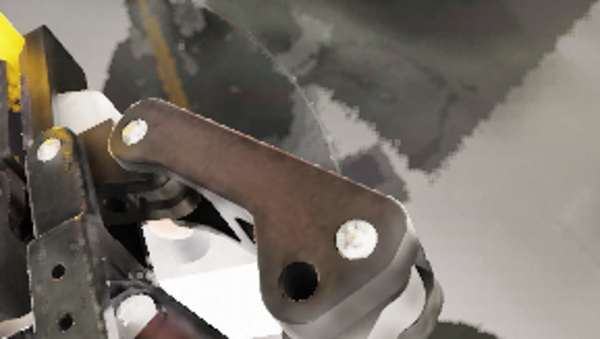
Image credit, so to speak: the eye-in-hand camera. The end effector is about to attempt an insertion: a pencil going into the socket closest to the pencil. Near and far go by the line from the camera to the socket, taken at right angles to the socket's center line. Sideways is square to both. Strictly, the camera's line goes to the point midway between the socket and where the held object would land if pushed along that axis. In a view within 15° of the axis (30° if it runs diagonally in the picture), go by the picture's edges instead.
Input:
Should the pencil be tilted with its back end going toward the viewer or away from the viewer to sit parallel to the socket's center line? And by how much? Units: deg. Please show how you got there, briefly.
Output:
If it were straight, the pencil would be seen about 44° from end-on
It's seen about 36° from end-on
Its back end leans 44 - 36 = 8° toward the viewer, so its leading end points away from the viewer
Answer: 8 deg away
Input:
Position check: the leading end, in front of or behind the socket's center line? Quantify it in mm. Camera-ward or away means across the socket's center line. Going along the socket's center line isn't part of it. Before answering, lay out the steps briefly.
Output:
Leading end at (181, 232), socket at (190, 246)
Gap along the axis ≈ 5.0 mm
Pushed straight in, it lands at (188, 240)
Its miss has a component of 5.5 px away from the viewer
Scale that way ≈ 2.31 px/mm
Offset = 5.5 / 2.31 = 2.4 mm
Answer: 2.4 mm behind
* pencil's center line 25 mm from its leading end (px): (148, 196)
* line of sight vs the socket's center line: 42 deg
